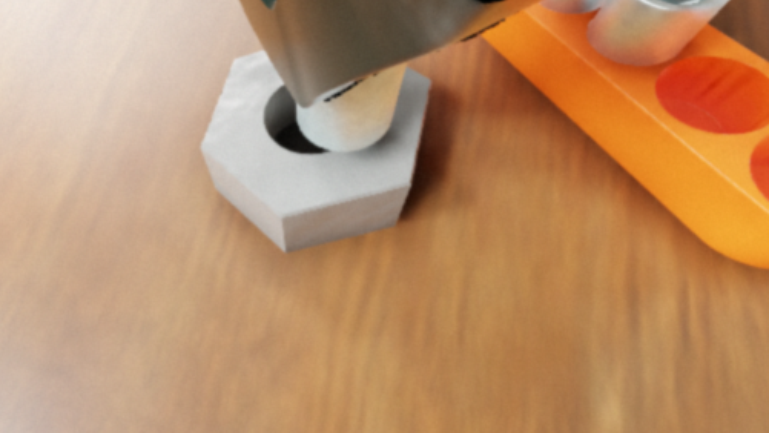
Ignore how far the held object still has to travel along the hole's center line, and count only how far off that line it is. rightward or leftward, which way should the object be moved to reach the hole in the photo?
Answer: leftward

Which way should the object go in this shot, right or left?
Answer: It should go left.

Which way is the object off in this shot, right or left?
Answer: It's off to the right.

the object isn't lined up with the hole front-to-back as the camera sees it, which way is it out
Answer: forward, toward the camera

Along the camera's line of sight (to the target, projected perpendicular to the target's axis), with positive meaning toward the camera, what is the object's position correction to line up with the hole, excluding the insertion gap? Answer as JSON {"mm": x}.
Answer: {"mm": -3.8}

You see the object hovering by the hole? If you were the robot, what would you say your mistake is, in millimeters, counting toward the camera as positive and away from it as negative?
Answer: +3.8 mm
